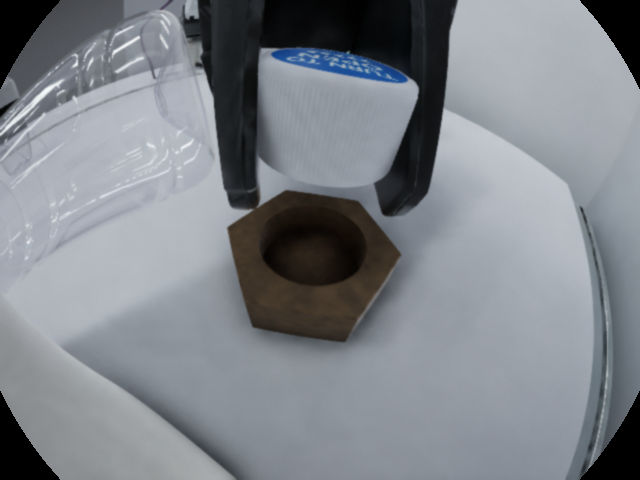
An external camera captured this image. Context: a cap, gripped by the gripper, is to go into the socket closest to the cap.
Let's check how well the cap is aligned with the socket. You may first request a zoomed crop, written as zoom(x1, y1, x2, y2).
zoom(210, 40, 540, 370)
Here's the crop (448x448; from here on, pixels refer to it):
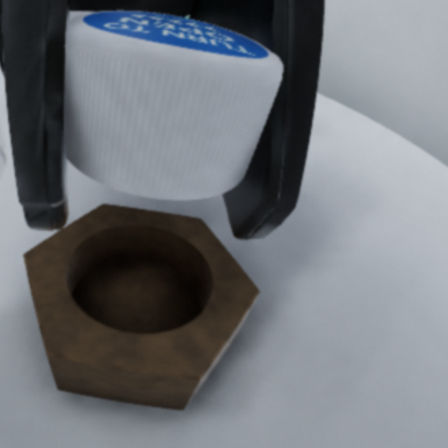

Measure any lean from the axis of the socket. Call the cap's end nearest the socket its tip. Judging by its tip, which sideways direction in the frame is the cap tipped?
Left

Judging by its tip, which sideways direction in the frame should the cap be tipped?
Right

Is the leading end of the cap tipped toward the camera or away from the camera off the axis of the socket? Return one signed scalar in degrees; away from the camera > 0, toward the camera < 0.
+6.4

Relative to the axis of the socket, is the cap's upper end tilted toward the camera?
yes

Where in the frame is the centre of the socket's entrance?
(140, 271)

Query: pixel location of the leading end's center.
(155, 140)

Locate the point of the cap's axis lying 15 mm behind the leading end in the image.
(173, 50)

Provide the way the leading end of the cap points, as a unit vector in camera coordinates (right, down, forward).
[-0.15, 0.60, 0.78]

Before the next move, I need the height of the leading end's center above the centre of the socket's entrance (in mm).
29.4 mm

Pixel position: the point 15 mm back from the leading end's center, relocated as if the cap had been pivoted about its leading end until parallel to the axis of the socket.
(167, 47)

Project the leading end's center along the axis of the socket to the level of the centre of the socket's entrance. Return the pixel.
(139, 269)
